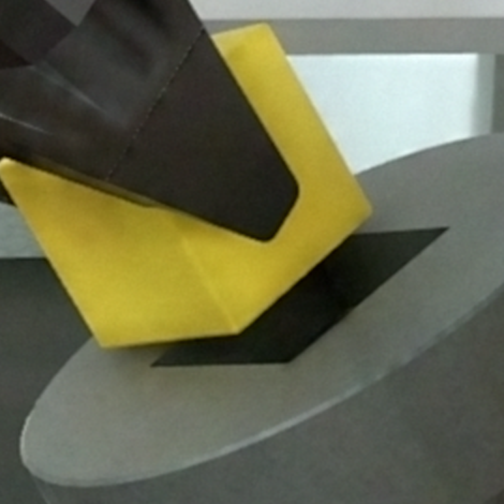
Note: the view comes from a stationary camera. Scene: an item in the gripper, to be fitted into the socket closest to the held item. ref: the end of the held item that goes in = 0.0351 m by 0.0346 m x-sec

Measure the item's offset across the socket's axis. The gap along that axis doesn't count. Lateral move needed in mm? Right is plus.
6.9 mm

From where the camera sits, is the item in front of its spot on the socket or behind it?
behind
